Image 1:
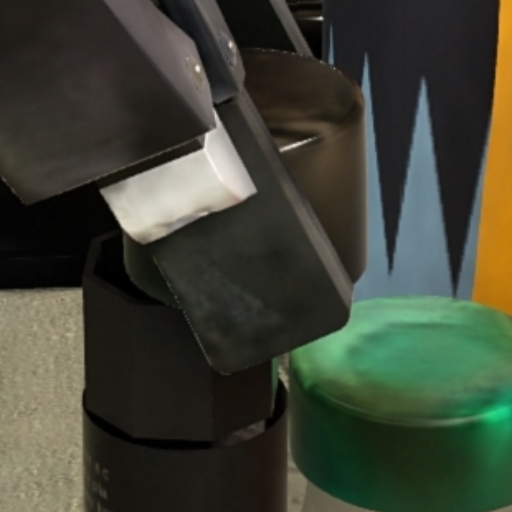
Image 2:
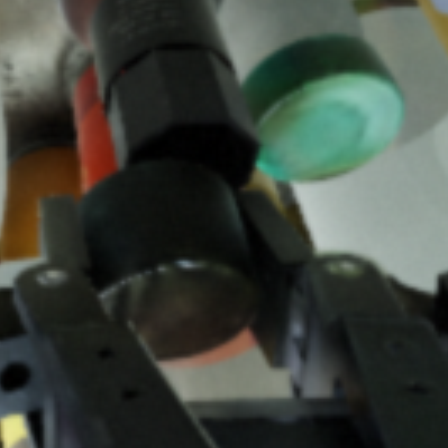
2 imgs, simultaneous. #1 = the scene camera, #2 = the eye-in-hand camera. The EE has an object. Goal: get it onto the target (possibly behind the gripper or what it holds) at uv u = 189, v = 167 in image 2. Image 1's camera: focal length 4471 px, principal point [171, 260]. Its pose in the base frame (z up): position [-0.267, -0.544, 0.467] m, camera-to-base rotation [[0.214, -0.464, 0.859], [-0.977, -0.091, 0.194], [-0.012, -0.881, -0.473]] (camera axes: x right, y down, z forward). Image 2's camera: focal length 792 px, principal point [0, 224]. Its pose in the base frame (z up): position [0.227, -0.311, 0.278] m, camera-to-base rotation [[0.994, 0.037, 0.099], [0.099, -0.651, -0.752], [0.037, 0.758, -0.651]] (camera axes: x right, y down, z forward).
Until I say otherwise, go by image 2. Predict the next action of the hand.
Move the object 10 mm right and 7 mm toward the camera. Then guide it straight on.
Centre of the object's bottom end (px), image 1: [246, 259]
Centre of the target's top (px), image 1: [180, 260]
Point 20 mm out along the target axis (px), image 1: [179, 135]
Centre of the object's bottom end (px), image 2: [151, 217]
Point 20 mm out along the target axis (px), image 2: [210, 242]
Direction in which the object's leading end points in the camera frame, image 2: [-0.03, -0.75, 0.67]
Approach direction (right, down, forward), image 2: [-0.04, -0.76, 0.65]
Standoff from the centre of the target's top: 5 mm
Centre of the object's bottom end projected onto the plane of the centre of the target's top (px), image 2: [147, 201]
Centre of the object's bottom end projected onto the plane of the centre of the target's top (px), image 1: [246, 288]
